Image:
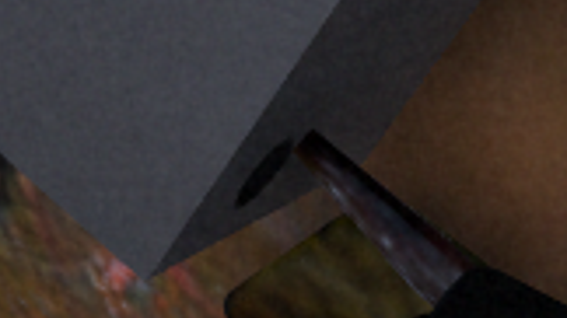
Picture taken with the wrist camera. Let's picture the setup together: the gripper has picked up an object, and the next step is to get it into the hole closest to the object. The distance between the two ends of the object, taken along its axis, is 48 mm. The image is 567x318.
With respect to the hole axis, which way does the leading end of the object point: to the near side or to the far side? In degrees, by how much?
11° to the near side

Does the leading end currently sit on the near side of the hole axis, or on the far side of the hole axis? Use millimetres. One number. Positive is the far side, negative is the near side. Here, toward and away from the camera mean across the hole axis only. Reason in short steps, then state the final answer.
Leading end at [301, 138], hole at [264, 173]
Gap along the axis ≈ 1.0 mm
Pushed straight in, it lands at [291, 130]
Its miss has a component of 7.7 px to the near side
Scale that way ≈ 2.75 px/mm
Offset = 7.7 / 2.75 = 2.8 mm
So: -2.8
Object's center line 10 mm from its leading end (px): [392, 226]
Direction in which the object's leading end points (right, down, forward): [-0.72, -0.69, -0.04]
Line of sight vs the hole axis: 77°
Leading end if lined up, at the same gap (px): [273, 181]
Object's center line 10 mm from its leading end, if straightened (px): [395, 220]
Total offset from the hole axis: 4.9 mm
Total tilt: 11°
